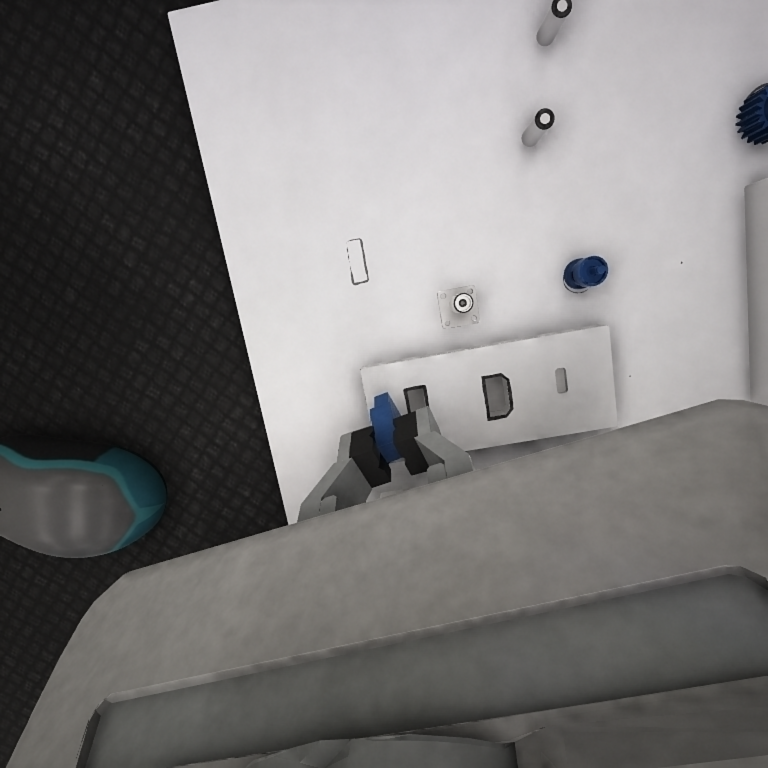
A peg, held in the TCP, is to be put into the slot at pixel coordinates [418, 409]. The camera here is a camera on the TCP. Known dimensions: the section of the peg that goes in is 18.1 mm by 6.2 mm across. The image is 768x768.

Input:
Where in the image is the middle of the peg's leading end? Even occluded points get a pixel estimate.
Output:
(389, 409)
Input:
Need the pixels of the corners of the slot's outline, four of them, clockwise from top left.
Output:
(407, 390), (423, 388), (429, 428), (413, 430)
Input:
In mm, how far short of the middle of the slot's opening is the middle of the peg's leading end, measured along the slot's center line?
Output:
Can't tell exactly from nearly end-on: roughly 2 to 22 mm. A look from the side would help.
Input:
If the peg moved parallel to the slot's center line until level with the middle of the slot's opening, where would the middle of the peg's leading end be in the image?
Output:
(389, 402)
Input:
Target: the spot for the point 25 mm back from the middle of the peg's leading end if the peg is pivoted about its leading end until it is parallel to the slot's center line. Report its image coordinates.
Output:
(388, 424)
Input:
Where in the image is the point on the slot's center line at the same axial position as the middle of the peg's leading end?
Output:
(420, 416)
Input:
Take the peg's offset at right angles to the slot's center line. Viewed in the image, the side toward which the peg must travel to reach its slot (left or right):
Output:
Right
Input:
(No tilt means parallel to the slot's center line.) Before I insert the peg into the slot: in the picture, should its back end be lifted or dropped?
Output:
Lifted
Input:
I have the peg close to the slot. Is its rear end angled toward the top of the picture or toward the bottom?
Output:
Bottom
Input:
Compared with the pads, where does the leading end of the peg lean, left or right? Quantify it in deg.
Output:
Left, 0.5°
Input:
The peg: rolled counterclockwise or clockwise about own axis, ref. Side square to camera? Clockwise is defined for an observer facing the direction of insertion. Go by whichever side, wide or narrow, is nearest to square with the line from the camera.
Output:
Counterclockwise
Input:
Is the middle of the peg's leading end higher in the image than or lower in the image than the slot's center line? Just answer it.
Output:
Higher
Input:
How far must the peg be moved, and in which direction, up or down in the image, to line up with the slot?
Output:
3 mm down
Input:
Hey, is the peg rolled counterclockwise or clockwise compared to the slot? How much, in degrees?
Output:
Counterclockwise, 14.9°
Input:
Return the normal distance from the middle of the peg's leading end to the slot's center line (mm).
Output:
14 mm
